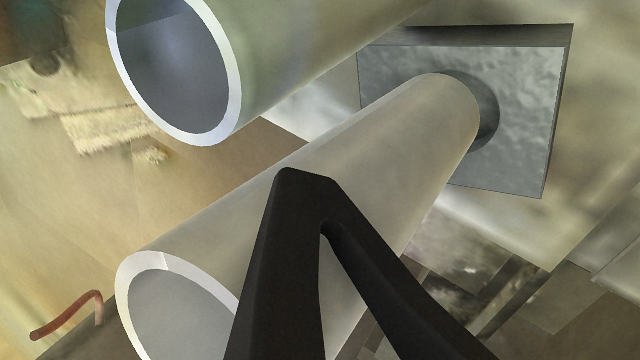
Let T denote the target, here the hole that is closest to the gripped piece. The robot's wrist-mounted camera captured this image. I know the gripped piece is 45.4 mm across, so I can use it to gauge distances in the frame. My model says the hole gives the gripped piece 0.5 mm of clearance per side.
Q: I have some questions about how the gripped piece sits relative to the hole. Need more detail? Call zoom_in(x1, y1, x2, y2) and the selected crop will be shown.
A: zoom_in(300, 30, 550, 280)
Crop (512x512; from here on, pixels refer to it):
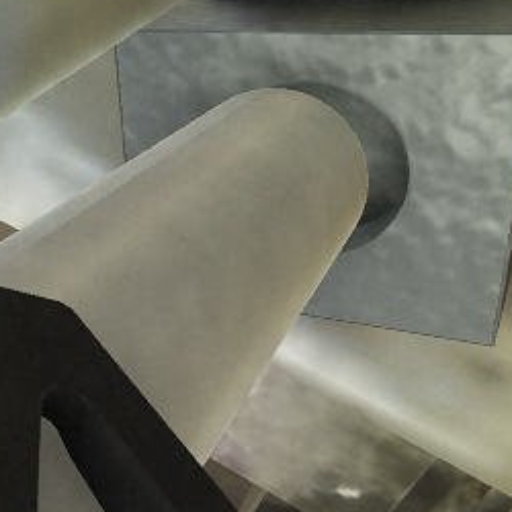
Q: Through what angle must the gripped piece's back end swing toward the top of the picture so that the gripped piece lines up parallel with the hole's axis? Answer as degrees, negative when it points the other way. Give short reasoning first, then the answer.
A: Leading end at (271, 181)
50 mm back along its center line: (202, 249)
If it were straight, that would be at (195, 279)
The difference has a component of 29.2 px toward the top of the picture
At about 4.17 px/mm, that's 29.2 / 4.17 = 7.0 mm
Its back end leans asin(7.0 / 50) = 8° that way, so its leading end points toward the bottom of the picture
Answer: -8
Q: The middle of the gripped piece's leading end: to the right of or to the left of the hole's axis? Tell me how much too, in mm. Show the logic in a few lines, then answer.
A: Leading end at (271, 181), hole at (308, 172)
Gap along the axis ≈ 6.6 mm
Pushed straight in, it lands at (279, 171)
Its miss has a component of 29.5 px to the left
Scale that way ≈ 4.05 px/mm
Offset = 29.5 / 4.05 = 7.3 mm
Answer: 7.3 mm left
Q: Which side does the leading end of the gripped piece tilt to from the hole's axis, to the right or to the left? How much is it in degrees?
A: 0 degrees
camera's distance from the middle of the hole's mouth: 22.5 cm
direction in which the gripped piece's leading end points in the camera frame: [0.49, -0.39, 0.78]
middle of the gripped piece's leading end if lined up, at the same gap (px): (301, 182)
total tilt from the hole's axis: 8 degrees
